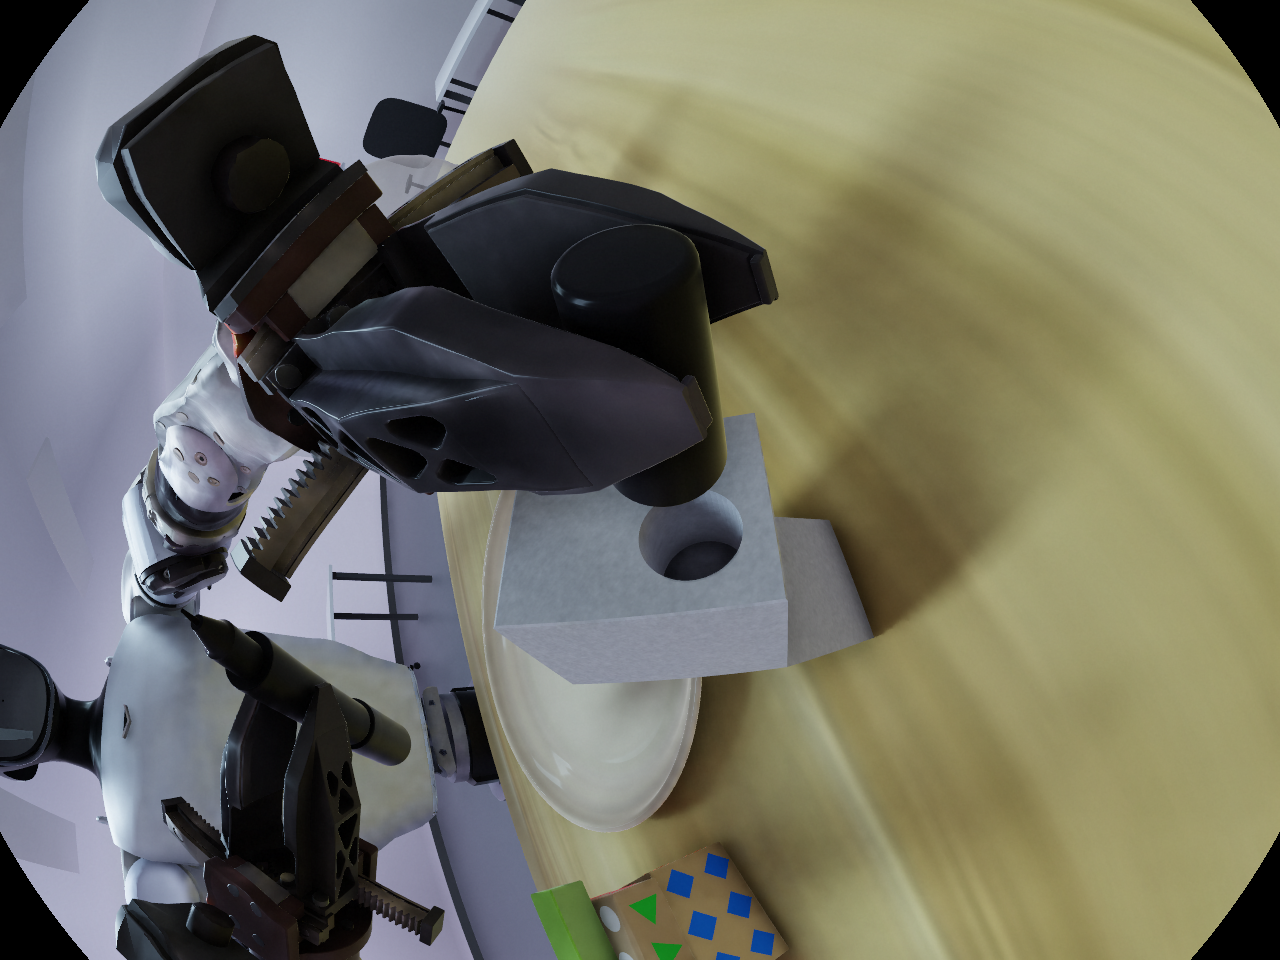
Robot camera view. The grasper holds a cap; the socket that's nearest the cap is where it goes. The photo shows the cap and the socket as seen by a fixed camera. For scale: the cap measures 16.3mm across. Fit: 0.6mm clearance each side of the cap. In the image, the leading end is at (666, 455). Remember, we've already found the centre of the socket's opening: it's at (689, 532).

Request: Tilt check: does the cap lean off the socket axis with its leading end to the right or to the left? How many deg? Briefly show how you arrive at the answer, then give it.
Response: Leading end at (666, 455)
30 mm back along its center line: (622, 261)
If it were straight, that would be at (595, 256)
The difference has a component of 23.5 px to the right
At about 10.87 px/mm, that's 23.5 / 10.87 = 2.2 mm
Its rear end leans asin(2.2 / 30) = 4° that way, so its leading end points to the left
Answer: 4 deg left
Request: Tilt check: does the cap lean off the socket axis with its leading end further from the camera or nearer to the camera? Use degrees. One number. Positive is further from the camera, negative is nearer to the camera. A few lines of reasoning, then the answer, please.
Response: If it were straight, the cap would be seen about 42° from end-on
It's seen about 37° from end-on
Its rear end leans 42 - 37 = 5° nearer to the camera, so its leading end points further from the camera
Answer: 5
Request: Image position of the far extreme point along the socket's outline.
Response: (676, 492)
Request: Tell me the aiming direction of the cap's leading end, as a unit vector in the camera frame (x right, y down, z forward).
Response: [0.17, 0.55, 0.82]
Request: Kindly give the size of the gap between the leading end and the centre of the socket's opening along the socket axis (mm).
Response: 19.8
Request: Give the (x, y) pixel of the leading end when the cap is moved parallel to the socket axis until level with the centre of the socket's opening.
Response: (692, 531)
